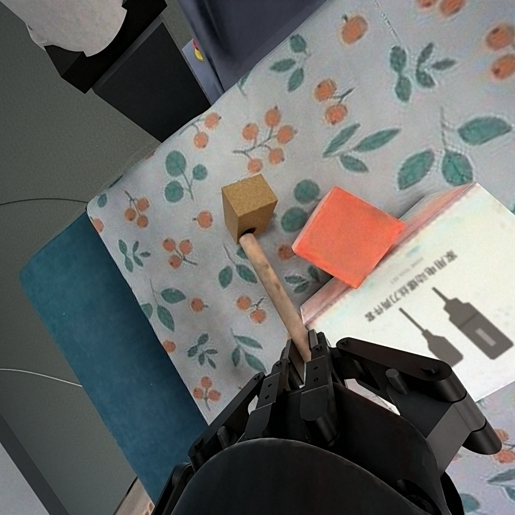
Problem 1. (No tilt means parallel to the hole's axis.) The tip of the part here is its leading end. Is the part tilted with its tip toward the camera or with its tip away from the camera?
It's tilted 3° with its tip toward the camera.
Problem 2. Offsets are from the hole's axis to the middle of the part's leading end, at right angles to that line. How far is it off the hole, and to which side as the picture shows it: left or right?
5.2 mm to the left
